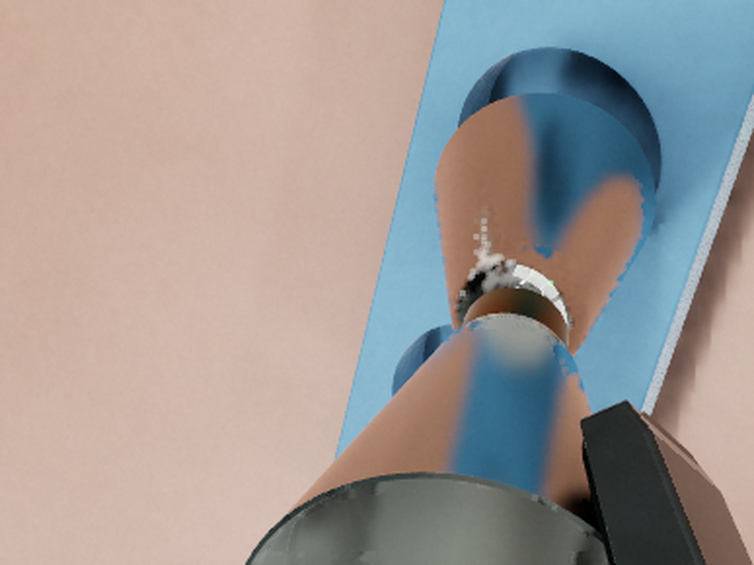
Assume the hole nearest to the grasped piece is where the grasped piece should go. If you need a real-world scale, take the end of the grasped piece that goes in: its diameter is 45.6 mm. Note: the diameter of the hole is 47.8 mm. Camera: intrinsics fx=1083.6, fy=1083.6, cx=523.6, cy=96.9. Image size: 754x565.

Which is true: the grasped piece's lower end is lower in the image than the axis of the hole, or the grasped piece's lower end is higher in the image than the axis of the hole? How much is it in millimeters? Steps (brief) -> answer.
Leading end at (543, 197), hole at (555, 153)
Gap along the axis ≈ 18.9 mm
Pushed straight in, it lands at (572, 169)
Its miss has a component of 14.4 px toward the bottom of the picture
Scale that way ≈ 4.3 px/mm
Offset = 14.4 / 4.3 = 3.3 mm
=> 3.3 mm lower
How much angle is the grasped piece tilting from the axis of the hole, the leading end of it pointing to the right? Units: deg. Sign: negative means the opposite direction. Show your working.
Leading end at (543, 197)
50 mm back along its center line: (517, 324)
If it were straight, that would be at (442, 297)
The difference has a component of 72.1 px to the right
At about 5.76 px/mm, that's 72.1 / 5.76 = 12.5 mm
Its rear end leans asin(12.5 / 50) = 14° that way, so its leading end points to the left
=> -14
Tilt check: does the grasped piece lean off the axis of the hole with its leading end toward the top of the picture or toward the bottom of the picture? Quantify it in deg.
4° up
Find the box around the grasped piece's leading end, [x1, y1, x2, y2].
[435, 92, 655, 295]
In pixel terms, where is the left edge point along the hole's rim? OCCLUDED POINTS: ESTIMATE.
(456, 141)
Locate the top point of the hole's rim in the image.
(556, 47)
